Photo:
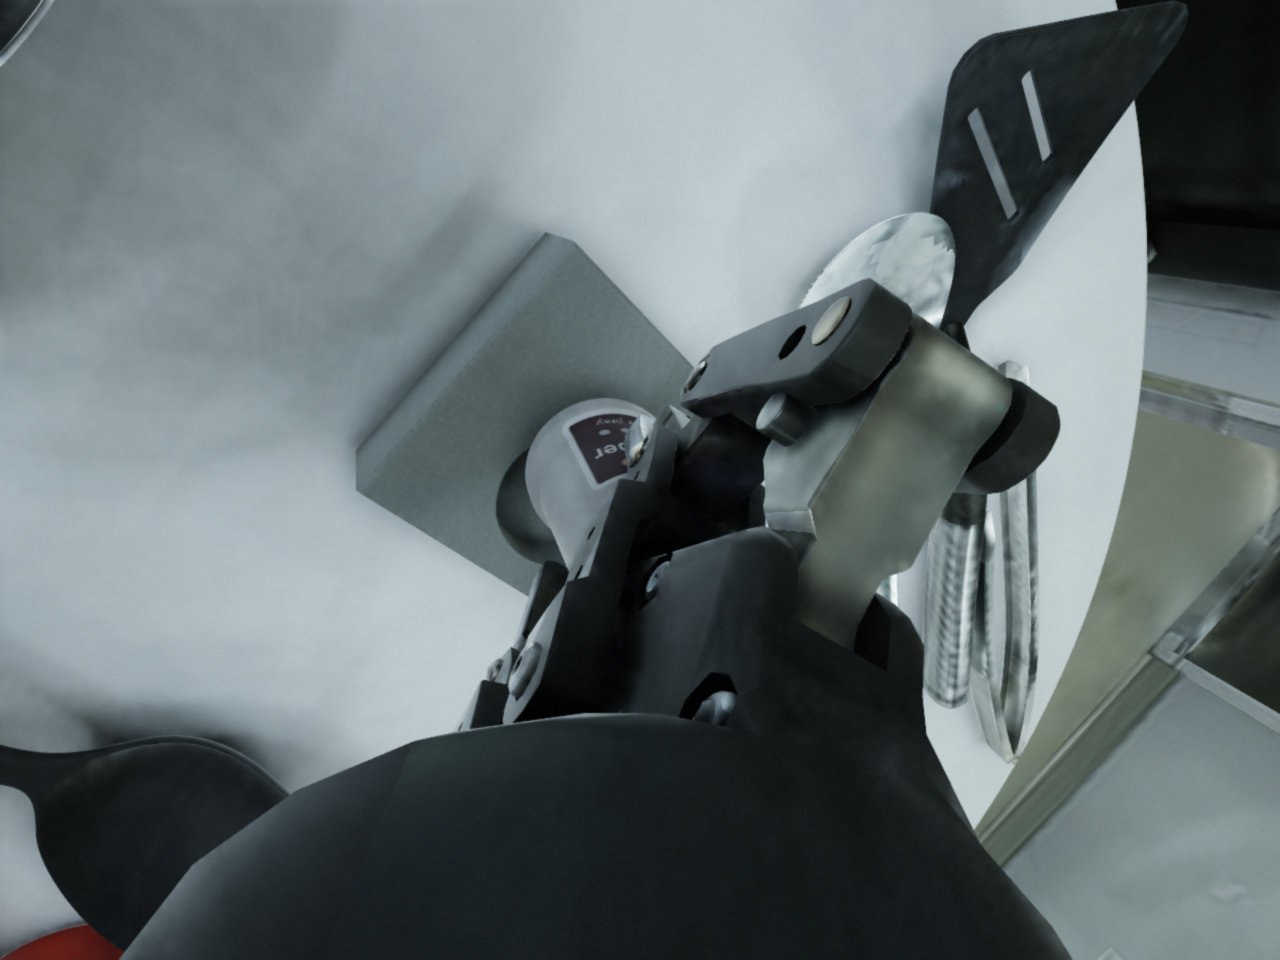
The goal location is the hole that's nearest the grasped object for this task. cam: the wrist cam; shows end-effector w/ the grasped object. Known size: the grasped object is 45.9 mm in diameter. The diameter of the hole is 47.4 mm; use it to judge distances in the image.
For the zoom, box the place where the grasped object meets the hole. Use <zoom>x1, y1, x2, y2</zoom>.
<zoom>400, 300, 760, 660</zoom>
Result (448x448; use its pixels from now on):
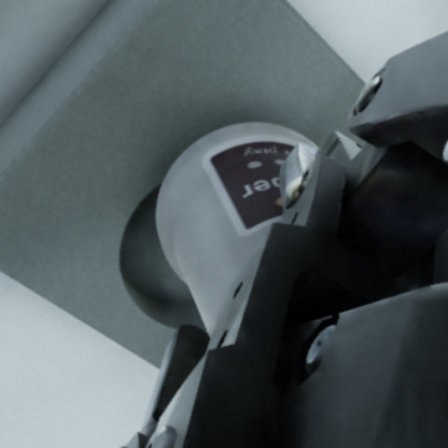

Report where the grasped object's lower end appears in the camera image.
(248, 209)

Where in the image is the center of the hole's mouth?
(210, 251)

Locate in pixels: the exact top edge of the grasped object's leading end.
(247, 120)

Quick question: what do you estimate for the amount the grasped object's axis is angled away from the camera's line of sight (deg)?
29

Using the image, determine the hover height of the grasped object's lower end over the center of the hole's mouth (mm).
10

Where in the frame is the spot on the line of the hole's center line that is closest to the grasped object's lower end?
(221, 267)

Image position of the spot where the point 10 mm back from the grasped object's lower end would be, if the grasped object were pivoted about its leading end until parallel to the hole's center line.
(262, 225)

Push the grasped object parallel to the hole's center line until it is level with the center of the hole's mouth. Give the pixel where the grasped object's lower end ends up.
(237, 195)

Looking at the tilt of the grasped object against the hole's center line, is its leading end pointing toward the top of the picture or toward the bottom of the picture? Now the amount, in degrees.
3 degrees up

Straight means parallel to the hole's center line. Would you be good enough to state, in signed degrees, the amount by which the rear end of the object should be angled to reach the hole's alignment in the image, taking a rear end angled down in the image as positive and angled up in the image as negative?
-3°

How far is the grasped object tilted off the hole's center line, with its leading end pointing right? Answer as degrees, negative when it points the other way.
6

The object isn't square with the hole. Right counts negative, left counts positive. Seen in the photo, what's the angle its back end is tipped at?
6°

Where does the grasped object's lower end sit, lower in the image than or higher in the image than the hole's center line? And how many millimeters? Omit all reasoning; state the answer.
15 mm higher
